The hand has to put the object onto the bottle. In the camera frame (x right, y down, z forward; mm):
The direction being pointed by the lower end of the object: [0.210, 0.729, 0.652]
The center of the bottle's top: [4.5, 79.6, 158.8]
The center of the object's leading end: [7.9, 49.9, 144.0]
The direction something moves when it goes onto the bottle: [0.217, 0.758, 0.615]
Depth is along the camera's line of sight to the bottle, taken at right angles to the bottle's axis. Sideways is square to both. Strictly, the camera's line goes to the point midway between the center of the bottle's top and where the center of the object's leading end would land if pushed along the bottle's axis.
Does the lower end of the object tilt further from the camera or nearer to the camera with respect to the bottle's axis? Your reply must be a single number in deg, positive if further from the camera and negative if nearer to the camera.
3
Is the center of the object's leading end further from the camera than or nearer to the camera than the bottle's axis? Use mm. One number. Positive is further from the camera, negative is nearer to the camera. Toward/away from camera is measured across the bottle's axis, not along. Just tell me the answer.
3.5
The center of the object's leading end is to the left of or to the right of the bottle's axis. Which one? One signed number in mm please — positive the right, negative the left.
12.1
